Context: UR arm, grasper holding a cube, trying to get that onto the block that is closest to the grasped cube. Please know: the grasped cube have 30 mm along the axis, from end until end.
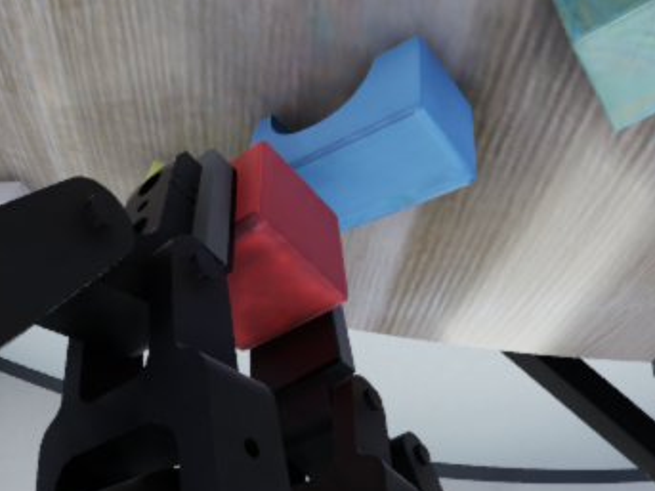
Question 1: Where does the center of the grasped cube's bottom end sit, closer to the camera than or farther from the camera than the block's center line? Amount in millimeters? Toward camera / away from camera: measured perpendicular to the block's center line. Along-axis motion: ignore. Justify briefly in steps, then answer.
Leading end at (255, 207), block at (350, 189)
Gap along the axis ≈ 14.2 mm
Pushed straight on, it lands at (267, 166)
Its miss has a component of 4.9 px closer to the camera
Scale that way ≈ 2.54 px/mm
Offset = 4.9 / 2.54 = 1.9 mm
Answer: 1.9 mm closer
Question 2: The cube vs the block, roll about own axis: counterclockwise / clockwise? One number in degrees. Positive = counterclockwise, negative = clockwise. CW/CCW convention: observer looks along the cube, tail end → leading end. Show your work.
Across its leading end, its midline runs from (212, 235) to (302, 176)
Matched to the block, that would run from (213, 236) to (301, 175)
So it's rolled about 1° clockwise
Answer: -1
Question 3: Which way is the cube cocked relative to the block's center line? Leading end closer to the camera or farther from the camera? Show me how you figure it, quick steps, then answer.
If it were straight, the cube would be seen about 52° from end-on
It's seen about 37° from end-on
Its tail end leans 52 - 37 = 15° closer to the camera, so its leading end points farther from the camera
Answer: farther
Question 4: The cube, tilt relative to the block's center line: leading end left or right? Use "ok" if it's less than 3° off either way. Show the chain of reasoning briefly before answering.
Leading end at (255, 207)
30 mm back along its center line: (248, 295)
If it were straight, that would be at (223, 313)
The difference has a component of 22.3 px right
At about 4.8 px/mm, that's 22.3 / 4.8 = 4.6 mm
Its tail end leans asin(4.6 / 30) = 9° that way, so its leading end points left
Answer: left
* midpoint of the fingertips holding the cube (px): (243, 245)
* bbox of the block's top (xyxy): [233, 105, 478, 249]
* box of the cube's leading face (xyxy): [172, 133, 338, 268]
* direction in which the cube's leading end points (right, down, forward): [0.04, -0.51, 0.86]
